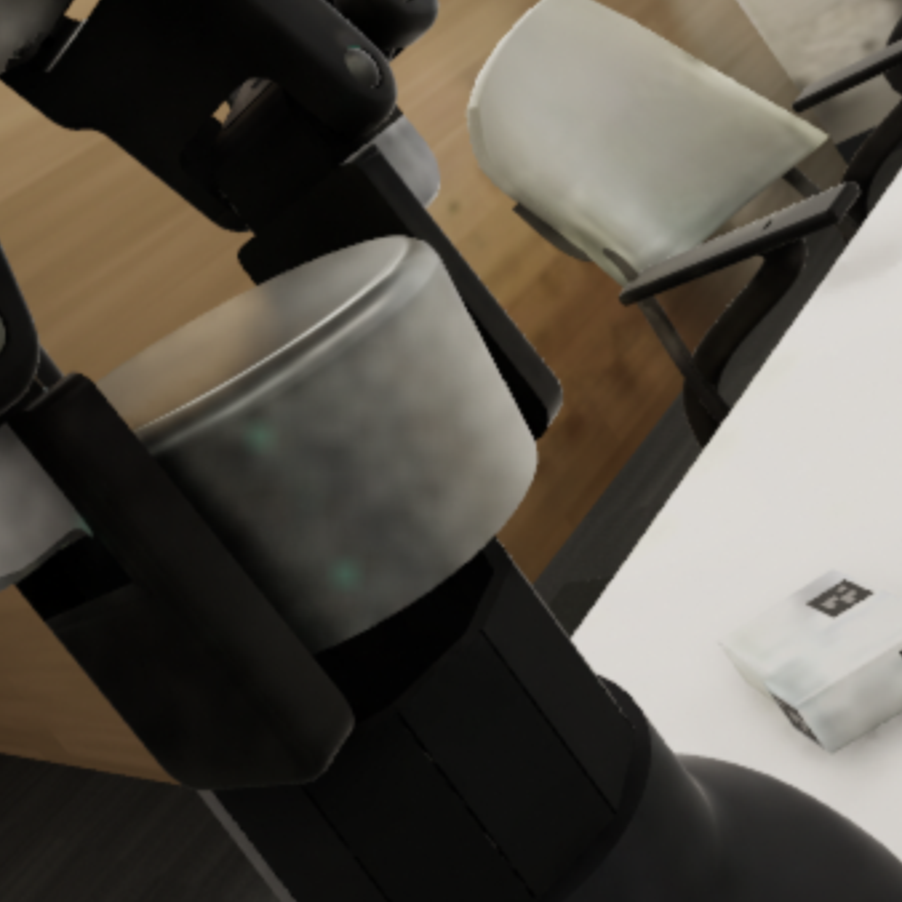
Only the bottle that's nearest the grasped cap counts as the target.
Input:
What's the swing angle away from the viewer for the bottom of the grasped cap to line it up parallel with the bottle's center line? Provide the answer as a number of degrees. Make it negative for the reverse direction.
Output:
-6
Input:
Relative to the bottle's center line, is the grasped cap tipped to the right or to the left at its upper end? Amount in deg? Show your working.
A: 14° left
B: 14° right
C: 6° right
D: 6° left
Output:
Bottom at (308, 537)
20 mm back along its center line: (219, 380)
If it were straight, that would be at (200, 390)
The difference has a component of 20.4 px to the right
At about 9.41 px/mm, that's 20.4 / 9.41 = 2.2 mm
Its upper end leans asin(2.2 / 20) = 6° that way, so its bottom points to the left
So: C
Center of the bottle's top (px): (331, 645)
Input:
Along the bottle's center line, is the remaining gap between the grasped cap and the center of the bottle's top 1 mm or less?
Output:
No
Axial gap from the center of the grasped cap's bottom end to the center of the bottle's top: 12.3 mm
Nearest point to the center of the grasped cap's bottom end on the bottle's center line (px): (267, 558)
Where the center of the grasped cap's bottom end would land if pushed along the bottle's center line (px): (374, 626)
